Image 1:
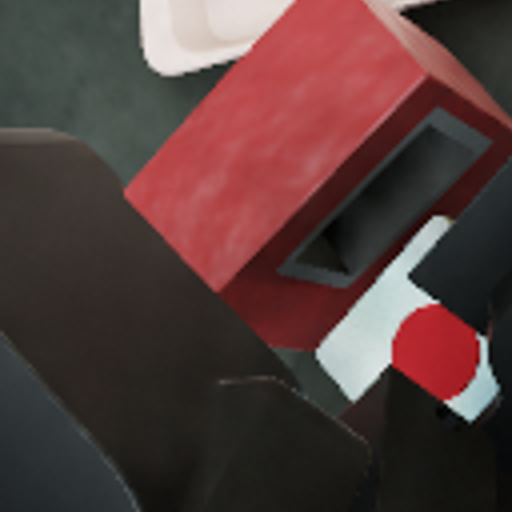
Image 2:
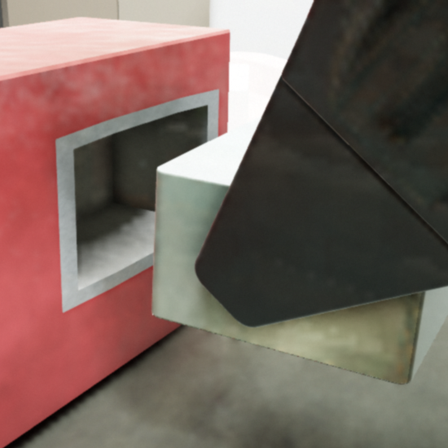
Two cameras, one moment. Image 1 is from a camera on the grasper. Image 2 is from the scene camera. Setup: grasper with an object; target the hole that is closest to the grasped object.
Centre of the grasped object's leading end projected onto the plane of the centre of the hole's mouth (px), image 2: [120, 188]
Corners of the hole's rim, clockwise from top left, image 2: [73, 146], [208, 102], [205, 224], [78, 292]
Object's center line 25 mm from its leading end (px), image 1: [479, 377]
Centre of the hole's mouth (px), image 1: [387, 205]
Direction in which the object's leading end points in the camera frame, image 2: [-0.89, -0.20, 0.41]
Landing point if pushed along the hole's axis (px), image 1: [355, 229]
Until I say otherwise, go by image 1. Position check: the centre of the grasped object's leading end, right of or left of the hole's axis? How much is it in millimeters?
Left, 8.5 mm
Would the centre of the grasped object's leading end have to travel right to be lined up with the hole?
Yes
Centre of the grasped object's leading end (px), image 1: [399, 289]
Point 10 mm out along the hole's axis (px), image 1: [413, 239]
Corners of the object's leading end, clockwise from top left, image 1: [437, 211], [480, 227], [365, 356], [313, 353]
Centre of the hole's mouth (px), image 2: [148, 190]
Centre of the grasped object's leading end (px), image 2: [209, 206]
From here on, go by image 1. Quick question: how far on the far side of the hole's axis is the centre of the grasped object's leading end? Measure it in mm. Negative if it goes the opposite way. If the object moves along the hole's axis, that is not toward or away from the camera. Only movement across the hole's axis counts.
0.1
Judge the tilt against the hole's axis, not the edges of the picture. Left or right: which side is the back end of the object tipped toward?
Right
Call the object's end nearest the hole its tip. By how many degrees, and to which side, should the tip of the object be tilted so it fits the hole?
5° to the right
